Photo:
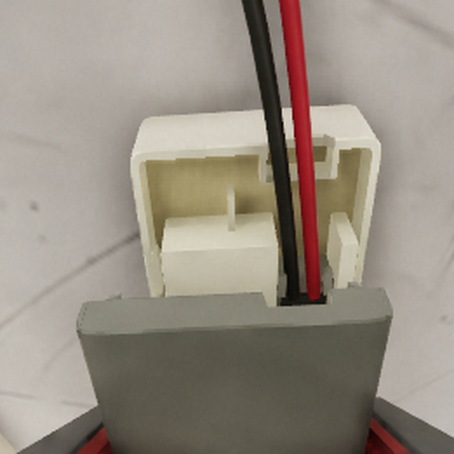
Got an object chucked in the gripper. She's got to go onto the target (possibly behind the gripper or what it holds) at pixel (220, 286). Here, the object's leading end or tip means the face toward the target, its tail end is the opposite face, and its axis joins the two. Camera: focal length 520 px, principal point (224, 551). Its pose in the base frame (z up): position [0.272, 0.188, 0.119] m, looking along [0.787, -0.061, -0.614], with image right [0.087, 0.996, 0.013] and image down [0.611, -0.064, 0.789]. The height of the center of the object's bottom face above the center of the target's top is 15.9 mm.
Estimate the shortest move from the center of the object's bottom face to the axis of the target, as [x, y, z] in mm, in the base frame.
[-3.3, -2.0, 0.0]

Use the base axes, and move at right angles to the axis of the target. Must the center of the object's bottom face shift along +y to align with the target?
no

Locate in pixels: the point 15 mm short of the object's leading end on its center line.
(236, 409)

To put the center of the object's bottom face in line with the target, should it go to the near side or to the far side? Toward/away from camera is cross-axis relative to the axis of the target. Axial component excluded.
near side

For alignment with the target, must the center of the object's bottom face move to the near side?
yes

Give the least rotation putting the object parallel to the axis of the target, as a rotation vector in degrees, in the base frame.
[-1, 0, 0]

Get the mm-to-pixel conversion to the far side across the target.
5.8

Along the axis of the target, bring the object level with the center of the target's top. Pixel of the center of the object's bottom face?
(233, 303)

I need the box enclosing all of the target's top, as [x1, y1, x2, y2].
[158, 243, 278, 325]

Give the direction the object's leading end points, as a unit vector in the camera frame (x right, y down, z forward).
[0.01, -0.79, 0.62]

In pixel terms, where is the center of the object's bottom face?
(235, 352)

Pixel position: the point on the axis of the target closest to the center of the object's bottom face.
(221, 334)

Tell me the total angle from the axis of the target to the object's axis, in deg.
1.3°
